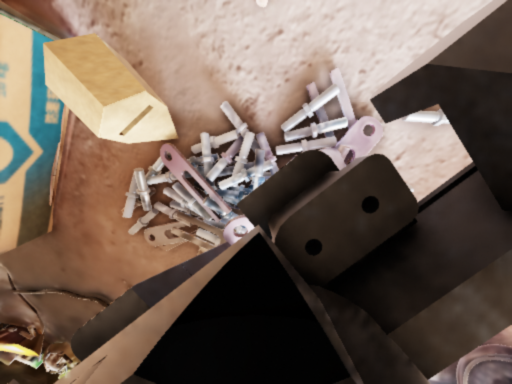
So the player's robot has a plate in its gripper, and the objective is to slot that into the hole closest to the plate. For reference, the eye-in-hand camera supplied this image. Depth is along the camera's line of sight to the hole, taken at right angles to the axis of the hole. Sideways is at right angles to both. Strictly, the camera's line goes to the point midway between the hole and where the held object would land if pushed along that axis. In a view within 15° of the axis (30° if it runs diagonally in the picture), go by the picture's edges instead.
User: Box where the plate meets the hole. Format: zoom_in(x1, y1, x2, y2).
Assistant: zoom_in(30, 60, 270, 300)
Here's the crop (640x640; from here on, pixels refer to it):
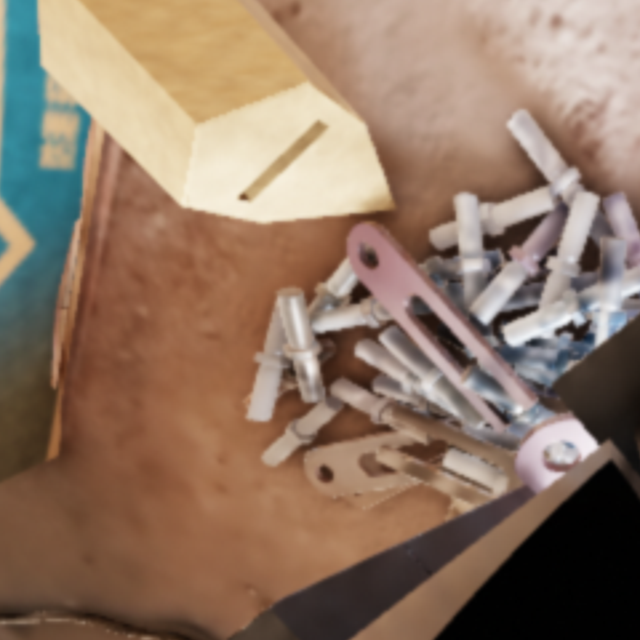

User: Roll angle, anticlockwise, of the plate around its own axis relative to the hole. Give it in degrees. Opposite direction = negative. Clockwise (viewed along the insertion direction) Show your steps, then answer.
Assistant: Across its leading end, its midline runs from (514, 443) to (556, 413)
Matched to the hole, that would run from (513, 445) to (555, 410)
So it's rolled about 9° anticlockwise
Answer: 9

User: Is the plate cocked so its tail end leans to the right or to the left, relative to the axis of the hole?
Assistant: right

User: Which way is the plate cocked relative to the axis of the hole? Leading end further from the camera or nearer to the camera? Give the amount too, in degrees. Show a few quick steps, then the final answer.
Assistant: If it were straight, the plate would be seen about 99° from end-on
It's seen about 113° from end-on
Its tail end leans 113 - 99 = 14° further from the camera, so its leading end points nearer to the camera
Answer: 14° nearer

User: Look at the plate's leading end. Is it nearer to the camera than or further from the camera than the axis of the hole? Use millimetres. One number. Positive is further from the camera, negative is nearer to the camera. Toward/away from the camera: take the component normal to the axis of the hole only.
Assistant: -13.5

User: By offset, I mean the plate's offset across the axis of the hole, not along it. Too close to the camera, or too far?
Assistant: Too close.
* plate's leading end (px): (534, 428)
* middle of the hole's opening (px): (283, 162)
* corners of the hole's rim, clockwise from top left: (235, 198), (318, 119), (329, 126), (251, 202)
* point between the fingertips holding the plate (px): (590, 457)
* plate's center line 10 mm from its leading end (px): (561, 453)
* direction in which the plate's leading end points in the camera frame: [-0.61, -0.70, -0.38]
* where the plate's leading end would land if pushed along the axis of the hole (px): (257, 130)
